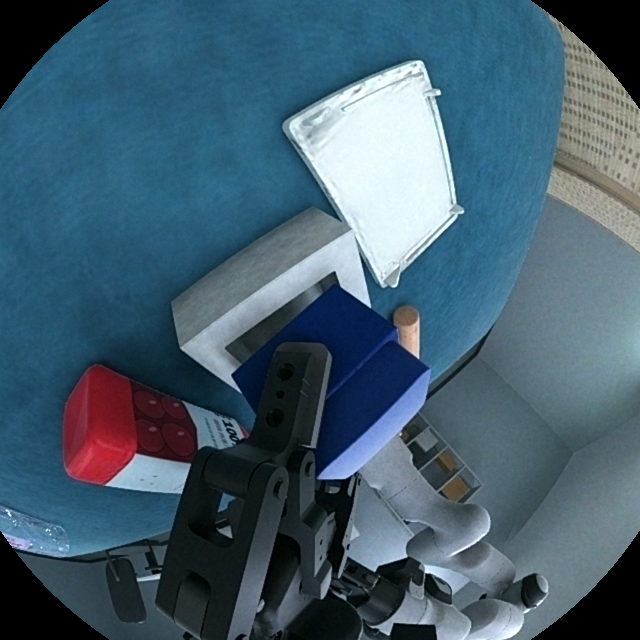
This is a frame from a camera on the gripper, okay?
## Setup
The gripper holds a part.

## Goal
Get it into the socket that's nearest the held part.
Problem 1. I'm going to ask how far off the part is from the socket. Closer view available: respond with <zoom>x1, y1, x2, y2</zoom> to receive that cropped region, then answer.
<zoom>160, 130, 500, 470</zoom>
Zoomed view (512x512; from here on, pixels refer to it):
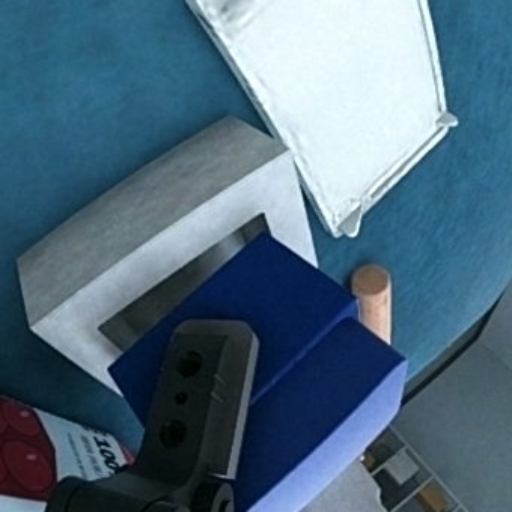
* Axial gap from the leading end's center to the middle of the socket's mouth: 10 mm
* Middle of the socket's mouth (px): (214,320)
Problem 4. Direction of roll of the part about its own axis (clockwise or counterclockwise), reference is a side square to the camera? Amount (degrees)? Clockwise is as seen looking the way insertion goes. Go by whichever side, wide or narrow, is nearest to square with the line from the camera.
3 degrees clockwise
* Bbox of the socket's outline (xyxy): [95, 210, 297, 399]
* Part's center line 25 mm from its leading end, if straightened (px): (259,395)
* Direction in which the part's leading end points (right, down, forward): [-0.61, -0.53, 0.59]
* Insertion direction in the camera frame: [-0.52, -0.60, 0.62]
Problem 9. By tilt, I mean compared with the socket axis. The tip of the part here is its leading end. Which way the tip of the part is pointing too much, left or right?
It points too much to the left.
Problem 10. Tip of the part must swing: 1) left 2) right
2
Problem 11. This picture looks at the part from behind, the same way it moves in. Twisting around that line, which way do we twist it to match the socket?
Clockwise.
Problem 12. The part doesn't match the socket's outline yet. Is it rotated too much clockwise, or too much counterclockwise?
It's rotated too much counterclockwise.
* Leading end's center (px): (221,343)
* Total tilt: 7 degrees
